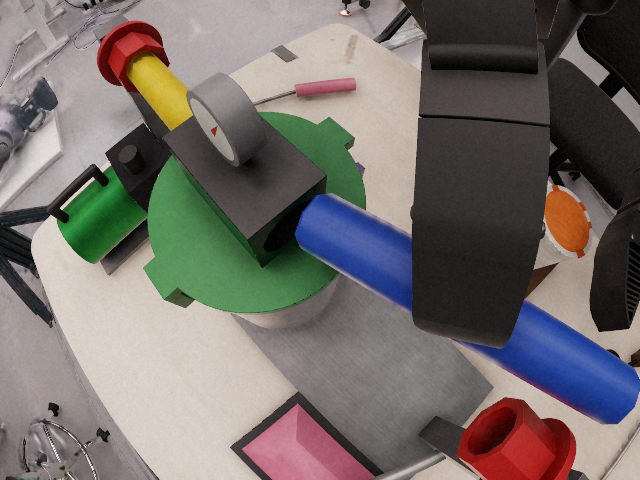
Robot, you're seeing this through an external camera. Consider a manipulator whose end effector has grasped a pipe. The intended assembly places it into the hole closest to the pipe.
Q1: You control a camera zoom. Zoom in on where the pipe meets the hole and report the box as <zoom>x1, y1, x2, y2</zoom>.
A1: <zoom>190, 80, 460, 350</zoom>
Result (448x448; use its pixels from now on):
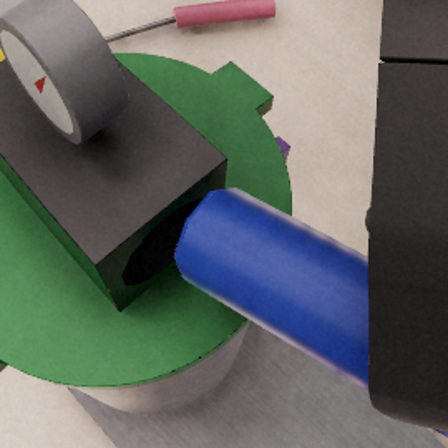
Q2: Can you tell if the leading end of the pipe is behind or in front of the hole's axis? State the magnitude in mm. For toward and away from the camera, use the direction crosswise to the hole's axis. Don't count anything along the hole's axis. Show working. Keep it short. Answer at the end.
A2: Leading end at (204, 230), hole at (168, 243)
Gap along the axis ≈ 6.9 mm
Pushed straight in, it lands at (183, 210)
Its miss has a component of 12.4 px toward the viewer
Scale that way ≈ 1.39 px/mm
Offset = 12.4 / 1.39 = 8.9 mm
=> in front, 8.9 mm
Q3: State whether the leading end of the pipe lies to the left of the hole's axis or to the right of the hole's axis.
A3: right
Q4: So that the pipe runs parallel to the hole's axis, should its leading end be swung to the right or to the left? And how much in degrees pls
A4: right, 14°
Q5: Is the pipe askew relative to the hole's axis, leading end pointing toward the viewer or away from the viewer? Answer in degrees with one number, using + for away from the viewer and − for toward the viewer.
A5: 8
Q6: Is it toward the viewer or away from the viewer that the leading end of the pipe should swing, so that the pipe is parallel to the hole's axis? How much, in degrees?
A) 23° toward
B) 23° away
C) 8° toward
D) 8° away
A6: C
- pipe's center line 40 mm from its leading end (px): (360, 318)
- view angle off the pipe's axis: 66°
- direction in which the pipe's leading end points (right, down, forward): [-0.81, -0.47, 0.36]
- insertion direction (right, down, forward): [-0.68, -0.69, 0.23]
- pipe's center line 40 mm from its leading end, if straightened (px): (330, 358)
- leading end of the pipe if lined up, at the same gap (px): (186, 262)
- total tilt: 16°
